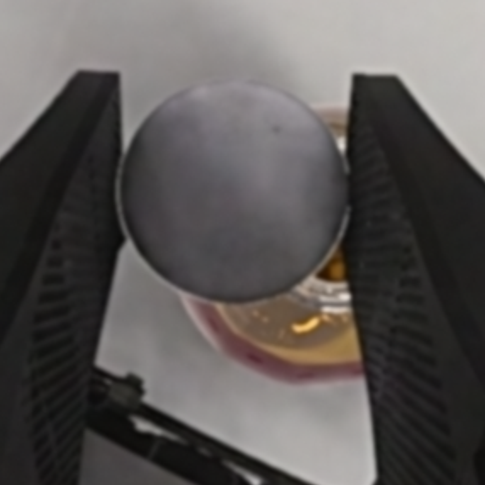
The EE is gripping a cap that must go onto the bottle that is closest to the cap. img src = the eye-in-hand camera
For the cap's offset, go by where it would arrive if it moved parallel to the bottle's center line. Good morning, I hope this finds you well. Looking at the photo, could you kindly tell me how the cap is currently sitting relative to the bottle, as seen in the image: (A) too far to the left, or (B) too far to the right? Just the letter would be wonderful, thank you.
A

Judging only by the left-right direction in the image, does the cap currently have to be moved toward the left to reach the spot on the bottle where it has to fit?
No

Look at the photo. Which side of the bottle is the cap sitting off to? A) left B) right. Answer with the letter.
A
